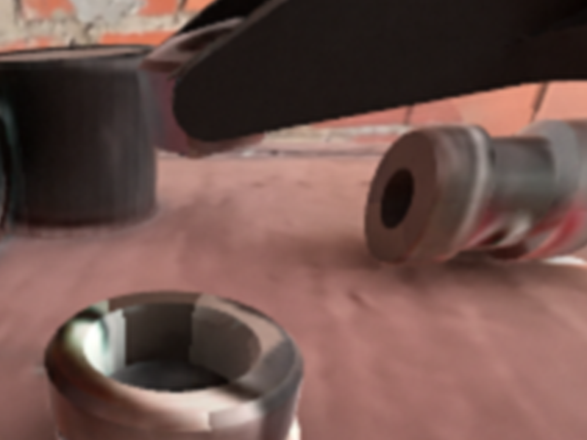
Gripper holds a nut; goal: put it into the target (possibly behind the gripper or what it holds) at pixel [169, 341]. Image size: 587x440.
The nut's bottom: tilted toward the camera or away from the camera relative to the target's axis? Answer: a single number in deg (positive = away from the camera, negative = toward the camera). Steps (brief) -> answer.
If it were straight, the nut would be seen about 79° from end-on
It's seen about 71° from end-on
Its top leans 79 - 71 = 8° toward the camera, so its bottom points away from the camera
So: 8
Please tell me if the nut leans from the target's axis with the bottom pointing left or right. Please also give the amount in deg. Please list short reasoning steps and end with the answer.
Bottom at (218, 133)
10 mm back along its center line: (208, 39)
If it were straight, that would be at (226, 34)
The difference has a component of 18.4 px left
At about 9.61 px/mm, that's 18.4 / 9.61 = 1.9 mm
Its top leans asin(1.9 / 10) = 11° that way, so its bottom points right
So: 11° right
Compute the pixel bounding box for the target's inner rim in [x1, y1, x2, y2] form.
[85, 302, 257, 391]
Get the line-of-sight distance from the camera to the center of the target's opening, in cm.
8.2 cm
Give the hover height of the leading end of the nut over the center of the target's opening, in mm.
28.9
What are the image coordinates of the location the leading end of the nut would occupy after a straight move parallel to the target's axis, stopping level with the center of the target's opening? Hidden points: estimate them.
(201, 342)
